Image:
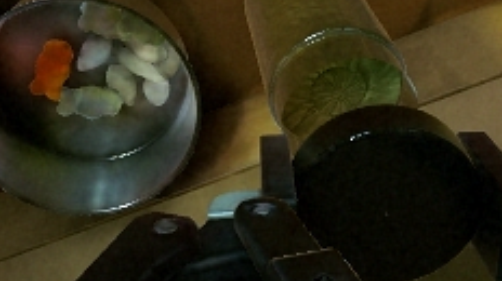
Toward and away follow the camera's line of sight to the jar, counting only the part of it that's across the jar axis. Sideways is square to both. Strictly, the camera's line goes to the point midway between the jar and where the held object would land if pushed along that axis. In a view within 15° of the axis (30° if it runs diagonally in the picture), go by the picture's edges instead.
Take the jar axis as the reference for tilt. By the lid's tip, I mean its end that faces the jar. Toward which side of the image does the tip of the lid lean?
Right
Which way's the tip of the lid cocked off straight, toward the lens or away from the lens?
Away
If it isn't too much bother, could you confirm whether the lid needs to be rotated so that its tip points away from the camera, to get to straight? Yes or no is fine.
No
